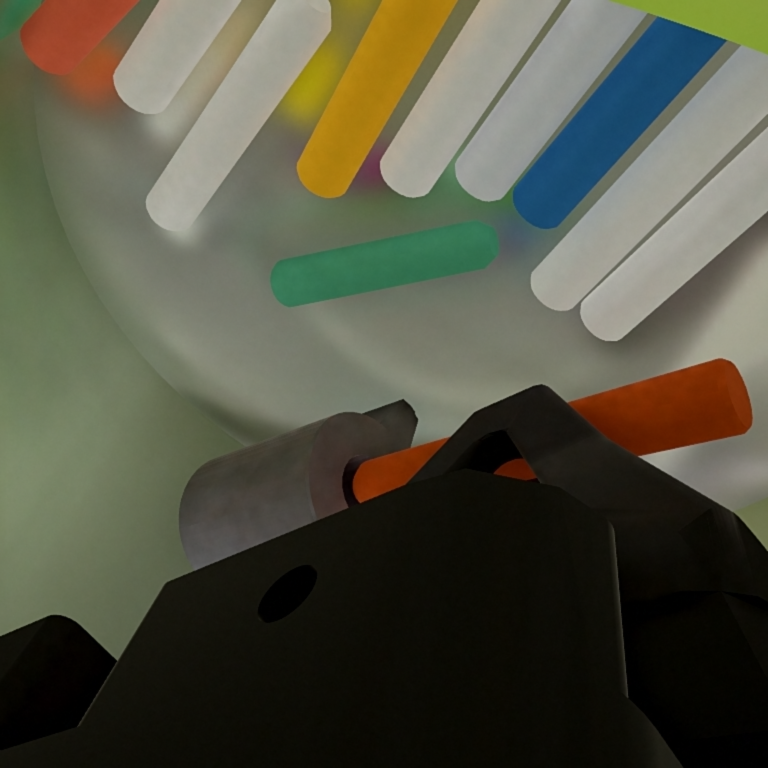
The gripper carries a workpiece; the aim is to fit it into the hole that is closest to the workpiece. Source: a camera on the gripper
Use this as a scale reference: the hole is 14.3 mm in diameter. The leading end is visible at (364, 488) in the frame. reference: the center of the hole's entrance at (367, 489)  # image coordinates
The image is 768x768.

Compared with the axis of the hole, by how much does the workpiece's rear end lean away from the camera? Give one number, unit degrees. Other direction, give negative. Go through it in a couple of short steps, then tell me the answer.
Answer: Leading end at (364, 488)
50 mm back along its center line: (595, 430)
If it were straight, that would be at (595, 425)
The difference has a component of 2.1 px toward the camera
At about 2.53 px/mm, that's 2.1 / 2.53 = 0.8 mm
Its rear end leans asin(0.8 / 50) = 1° that way, so its leading end points away from the camera
Final answer: -1
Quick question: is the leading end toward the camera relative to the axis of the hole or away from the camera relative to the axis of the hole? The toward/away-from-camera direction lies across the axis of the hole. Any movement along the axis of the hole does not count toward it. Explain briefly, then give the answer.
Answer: Leading end at (364, 488), hole at (367, 489)
Gap along the axis ≈ 1.3 mm
Pushed straight in, it lands at (359, 489)
Its miss has a component of 7.3 px toward the camera
Scale that way ≈ 3.25 px/mm
Offset = 7.3 / 3.25 = 2.2 mm
Final answer: Toward
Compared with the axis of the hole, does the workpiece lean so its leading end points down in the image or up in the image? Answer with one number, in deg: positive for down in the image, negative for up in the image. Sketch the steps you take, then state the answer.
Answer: Leading end at (364, 488)
50 mm back along its center line: (595, 430)
If it were straight, that would be at (595, 425)
The difference has a component of 4.7 px down in the image
At about 6.38 px/mm, that's 4.7 / 6.38 = 0.7 mm
Its rear end leans asin(0.7 / 50) = 1° that way, so its leading end points up in the image
Final answer: -1
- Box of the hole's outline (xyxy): [342, 454, 390, 524]
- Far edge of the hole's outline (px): (388, 483)
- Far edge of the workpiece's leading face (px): (378, 484)
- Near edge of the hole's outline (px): (343, 495)
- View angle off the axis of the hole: 50°
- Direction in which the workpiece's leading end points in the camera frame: [-0.74, 0.27, 0.61]
